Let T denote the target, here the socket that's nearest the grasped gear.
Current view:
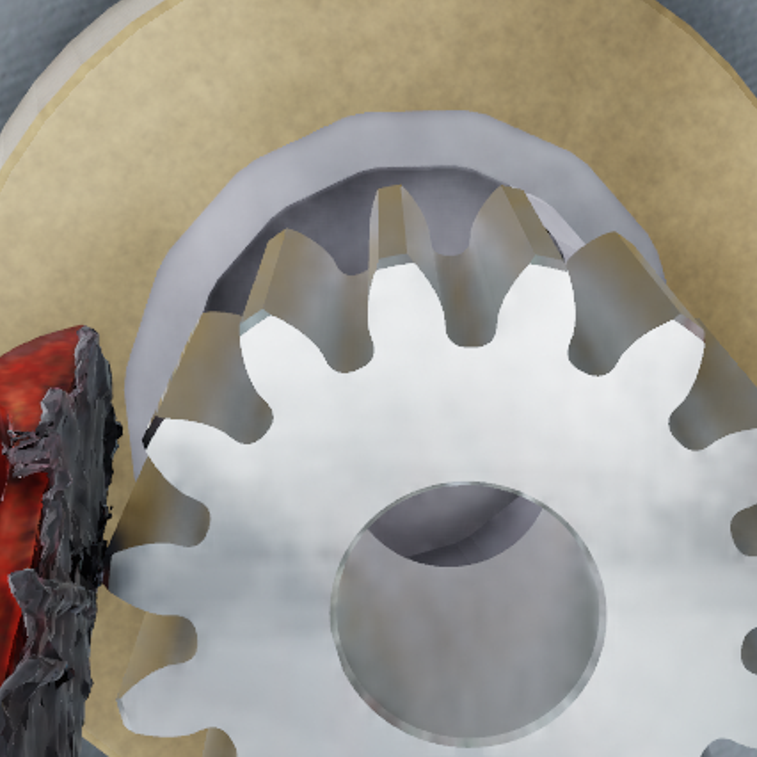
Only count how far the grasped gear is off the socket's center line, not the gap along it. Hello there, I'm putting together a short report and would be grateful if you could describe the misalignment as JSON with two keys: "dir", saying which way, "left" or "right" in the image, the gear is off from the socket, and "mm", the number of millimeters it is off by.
{"dir": "left", "mm": 5}
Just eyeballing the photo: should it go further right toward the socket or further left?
It should go further right.
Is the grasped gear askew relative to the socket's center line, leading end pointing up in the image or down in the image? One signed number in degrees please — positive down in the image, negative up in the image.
0
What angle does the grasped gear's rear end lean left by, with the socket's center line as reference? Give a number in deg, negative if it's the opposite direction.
13
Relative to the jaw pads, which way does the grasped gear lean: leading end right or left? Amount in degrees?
right, 1°
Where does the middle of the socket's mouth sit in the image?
[414, 394]
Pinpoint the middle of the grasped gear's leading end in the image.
[447, 465]
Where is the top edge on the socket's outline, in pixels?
[415, 163]
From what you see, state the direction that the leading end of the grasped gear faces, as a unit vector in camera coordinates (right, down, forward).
[0.04, -0.09, 1.00]
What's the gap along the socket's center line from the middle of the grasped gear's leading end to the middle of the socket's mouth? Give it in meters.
0.029 m
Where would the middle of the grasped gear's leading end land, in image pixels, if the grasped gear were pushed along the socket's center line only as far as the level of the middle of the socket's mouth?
[362, 361]
